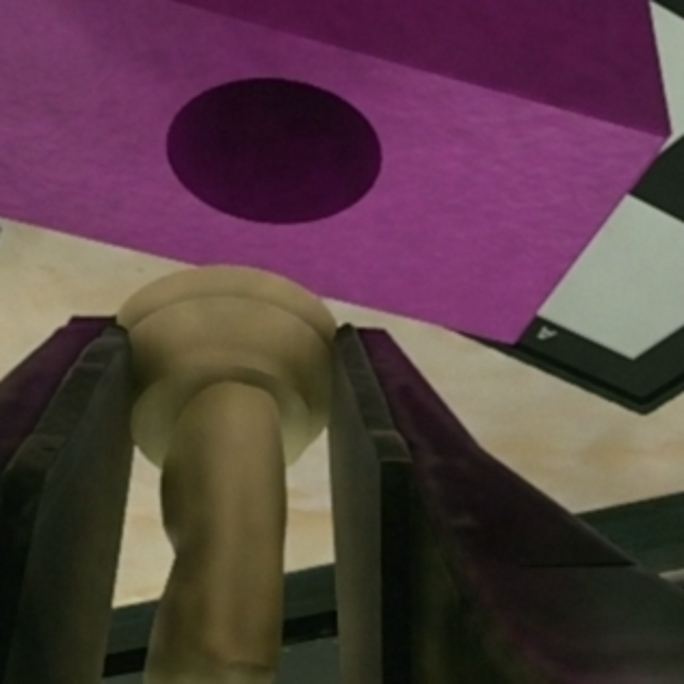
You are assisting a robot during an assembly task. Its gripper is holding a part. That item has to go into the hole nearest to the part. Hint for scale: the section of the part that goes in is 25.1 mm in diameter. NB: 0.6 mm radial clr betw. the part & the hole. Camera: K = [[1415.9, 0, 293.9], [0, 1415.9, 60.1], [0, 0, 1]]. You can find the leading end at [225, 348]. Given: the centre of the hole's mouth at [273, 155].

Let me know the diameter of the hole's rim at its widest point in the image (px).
217 px
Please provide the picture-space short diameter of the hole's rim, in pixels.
145 px
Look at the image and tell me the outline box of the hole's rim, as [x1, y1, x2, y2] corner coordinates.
[165, 77, 382, 224]
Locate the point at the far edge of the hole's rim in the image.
[265, 223]
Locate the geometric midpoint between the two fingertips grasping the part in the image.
[225, 313]
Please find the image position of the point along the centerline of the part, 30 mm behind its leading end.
[213, 600]
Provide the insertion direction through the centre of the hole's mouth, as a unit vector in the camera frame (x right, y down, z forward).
[0.07, -0.69, 0.72]
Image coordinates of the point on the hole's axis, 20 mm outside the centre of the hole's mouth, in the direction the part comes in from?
[260, 287]
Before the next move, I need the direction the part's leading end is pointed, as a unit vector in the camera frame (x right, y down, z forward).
[0.00, -0.57, 0.82]
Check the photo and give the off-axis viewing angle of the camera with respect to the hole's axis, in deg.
48.0 degrees
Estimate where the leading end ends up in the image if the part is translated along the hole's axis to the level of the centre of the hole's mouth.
[250, 140]
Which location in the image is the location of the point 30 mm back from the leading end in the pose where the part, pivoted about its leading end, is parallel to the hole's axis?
[191, 627]
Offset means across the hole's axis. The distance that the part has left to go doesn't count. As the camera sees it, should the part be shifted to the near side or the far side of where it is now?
the far side
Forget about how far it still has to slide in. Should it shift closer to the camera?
No
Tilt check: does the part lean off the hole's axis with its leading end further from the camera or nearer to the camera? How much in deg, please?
Further, 9.5 degrees
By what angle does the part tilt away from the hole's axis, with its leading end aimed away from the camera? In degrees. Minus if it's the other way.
9.5
